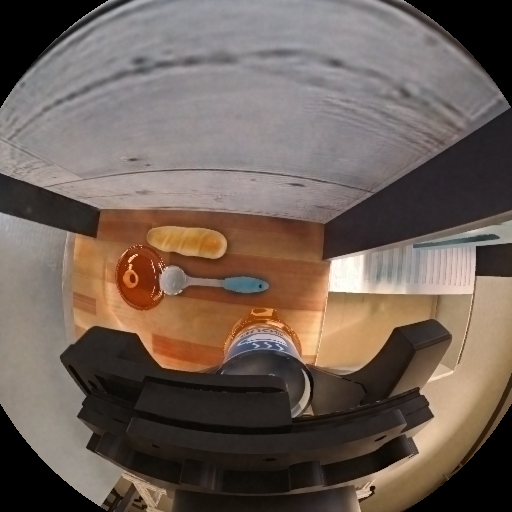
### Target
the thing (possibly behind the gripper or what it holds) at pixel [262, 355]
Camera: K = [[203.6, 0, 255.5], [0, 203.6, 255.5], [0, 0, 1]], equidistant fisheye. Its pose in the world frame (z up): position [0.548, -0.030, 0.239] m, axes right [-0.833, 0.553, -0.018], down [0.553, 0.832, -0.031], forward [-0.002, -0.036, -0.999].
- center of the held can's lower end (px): (262, 353)
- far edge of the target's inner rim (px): (262, 385)
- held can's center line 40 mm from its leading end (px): (262, 370)
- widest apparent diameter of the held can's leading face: 64 px
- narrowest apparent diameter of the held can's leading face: 57 px
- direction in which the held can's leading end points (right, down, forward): [0.02, 0.11, 0.99]
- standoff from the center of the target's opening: 8 mm
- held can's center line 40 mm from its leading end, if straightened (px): (262, 373)
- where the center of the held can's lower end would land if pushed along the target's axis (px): (262, 350)
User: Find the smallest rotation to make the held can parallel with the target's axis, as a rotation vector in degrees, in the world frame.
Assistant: [-4, 2, 0]
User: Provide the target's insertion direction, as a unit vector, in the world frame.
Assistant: [0.00, 0.00, -1.00]
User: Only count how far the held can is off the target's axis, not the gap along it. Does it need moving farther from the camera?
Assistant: Yes.
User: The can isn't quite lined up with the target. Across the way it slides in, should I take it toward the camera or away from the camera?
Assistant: away
